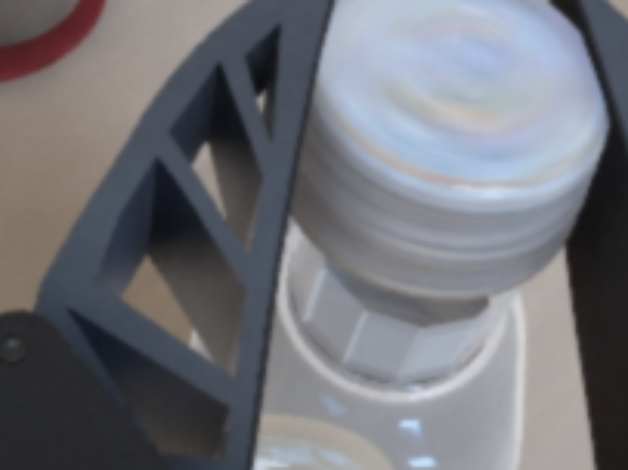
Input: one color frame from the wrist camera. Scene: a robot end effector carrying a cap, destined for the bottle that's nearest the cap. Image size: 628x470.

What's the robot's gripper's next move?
Swing the cap's back end 2° right and 5° to the near side, pivoting on its lower end. Shift the cap 2 mm right and 7 mm to the far side. Then slide it straight on.
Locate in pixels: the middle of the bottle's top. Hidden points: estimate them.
(420, 227)
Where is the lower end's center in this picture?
(427, 169)
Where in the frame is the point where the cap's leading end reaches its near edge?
(374, 290)
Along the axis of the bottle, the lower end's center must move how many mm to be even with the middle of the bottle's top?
24 mm
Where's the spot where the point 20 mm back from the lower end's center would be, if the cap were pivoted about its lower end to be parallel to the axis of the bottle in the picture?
(464, 81)
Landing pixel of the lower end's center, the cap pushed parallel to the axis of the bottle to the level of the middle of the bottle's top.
(391, 257)
